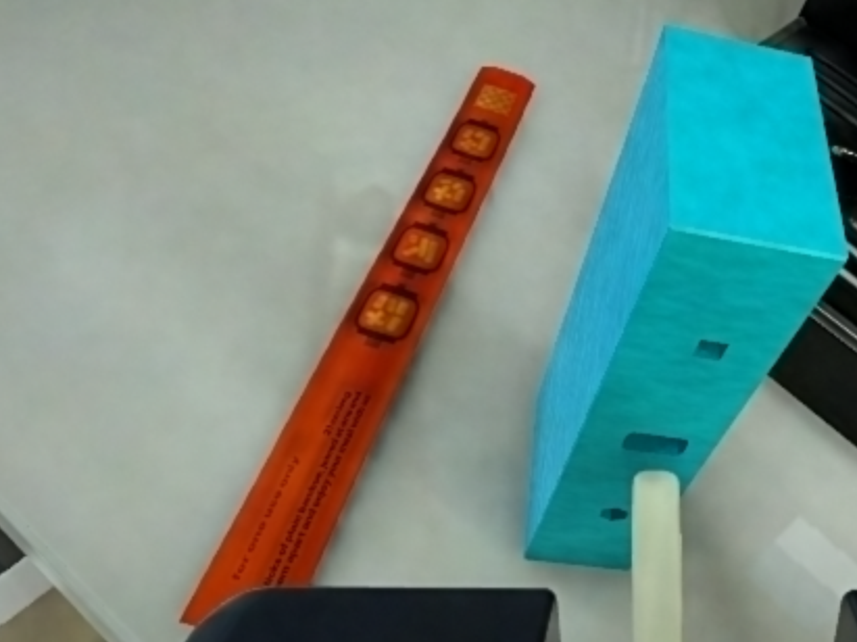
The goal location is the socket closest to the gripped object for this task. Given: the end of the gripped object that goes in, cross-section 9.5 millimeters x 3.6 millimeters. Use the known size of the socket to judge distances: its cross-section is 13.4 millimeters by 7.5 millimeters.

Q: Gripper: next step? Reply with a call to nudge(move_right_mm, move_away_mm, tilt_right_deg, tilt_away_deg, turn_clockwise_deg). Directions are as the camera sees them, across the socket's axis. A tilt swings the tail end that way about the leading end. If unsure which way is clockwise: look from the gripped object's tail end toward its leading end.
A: nudge(-0.1, 0.3, 0, -1, 14)
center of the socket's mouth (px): (654, 444)
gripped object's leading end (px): (655, 472)
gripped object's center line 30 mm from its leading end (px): (657, 622)
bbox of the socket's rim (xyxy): [622, 432, 687, 455]
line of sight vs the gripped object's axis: 64 degrees
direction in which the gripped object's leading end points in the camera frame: [0.01, -0.80, 0.59]
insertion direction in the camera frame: [0.01, -0.79, 0.61]
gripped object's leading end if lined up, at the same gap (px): (655, 473)
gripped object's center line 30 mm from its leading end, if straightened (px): (657, 621)
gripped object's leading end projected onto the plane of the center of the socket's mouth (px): (655, 443)
